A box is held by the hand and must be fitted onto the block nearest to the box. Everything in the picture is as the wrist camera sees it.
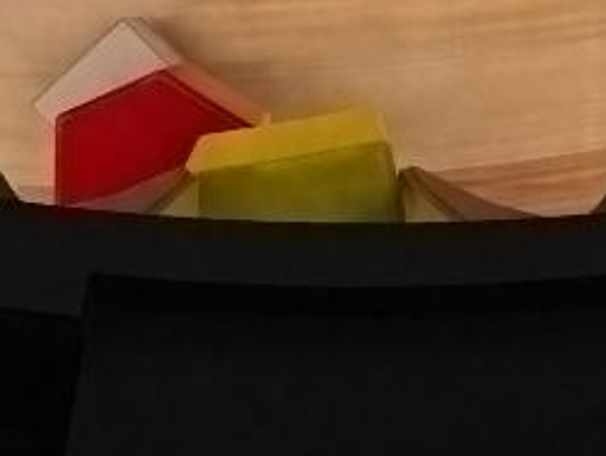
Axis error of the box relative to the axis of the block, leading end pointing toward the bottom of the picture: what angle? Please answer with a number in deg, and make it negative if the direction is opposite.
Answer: -5
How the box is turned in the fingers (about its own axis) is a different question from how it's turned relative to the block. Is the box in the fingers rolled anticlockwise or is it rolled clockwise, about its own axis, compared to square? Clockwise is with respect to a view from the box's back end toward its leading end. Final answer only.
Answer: Anticlockwise
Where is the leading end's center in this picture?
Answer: (304,205)
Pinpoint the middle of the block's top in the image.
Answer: (155,182)
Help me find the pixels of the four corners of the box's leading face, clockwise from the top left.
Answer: (197,134), (375,104), (410,270), (234,300)
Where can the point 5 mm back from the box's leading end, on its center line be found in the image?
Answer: (304,213)
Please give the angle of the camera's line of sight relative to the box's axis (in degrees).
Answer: 15°
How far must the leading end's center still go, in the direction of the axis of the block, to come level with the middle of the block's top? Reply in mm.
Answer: Unclear when looking along the axis: probably 3 to 24 mm. A side view would settle it.
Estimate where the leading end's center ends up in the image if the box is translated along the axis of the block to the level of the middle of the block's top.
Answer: (304,187)
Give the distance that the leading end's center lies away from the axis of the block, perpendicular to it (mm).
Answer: 26 mm
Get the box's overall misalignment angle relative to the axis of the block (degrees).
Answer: 5°
